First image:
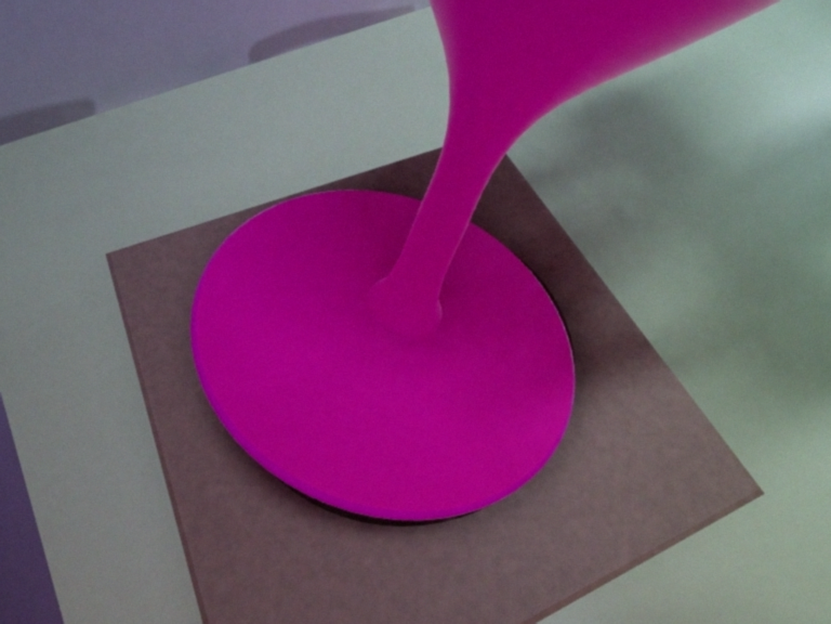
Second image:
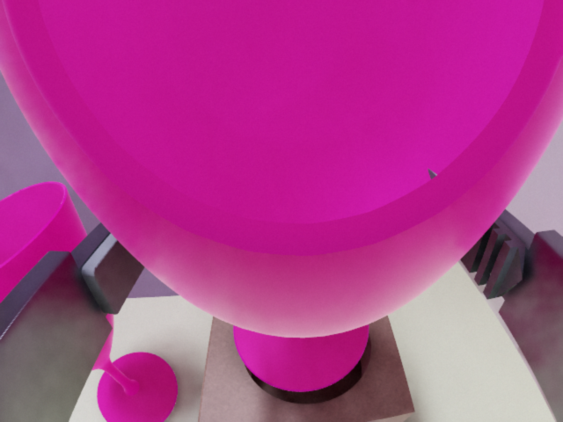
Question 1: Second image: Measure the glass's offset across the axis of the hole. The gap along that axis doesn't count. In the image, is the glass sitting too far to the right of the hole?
No
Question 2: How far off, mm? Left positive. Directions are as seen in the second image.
3.2 mm
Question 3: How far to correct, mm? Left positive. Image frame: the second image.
-3.2 mm
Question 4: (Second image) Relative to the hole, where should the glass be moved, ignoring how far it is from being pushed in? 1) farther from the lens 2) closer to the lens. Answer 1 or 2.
2
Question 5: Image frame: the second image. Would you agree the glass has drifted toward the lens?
No
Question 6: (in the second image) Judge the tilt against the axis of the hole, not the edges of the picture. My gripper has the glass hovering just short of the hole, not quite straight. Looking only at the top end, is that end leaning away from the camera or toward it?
Toward the camera.
